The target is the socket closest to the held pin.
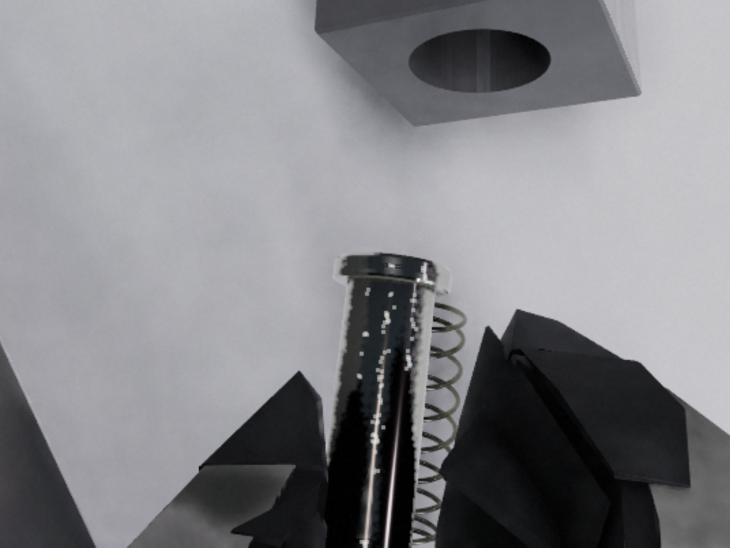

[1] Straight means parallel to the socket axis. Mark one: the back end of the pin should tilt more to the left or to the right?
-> right

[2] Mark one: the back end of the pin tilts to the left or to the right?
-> left

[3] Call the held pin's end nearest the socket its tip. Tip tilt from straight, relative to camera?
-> 3° toward the camera.

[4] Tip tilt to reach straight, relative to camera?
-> 3° away from the camera.

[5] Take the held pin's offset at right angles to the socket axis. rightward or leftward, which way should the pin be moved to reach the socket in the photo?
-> rightward
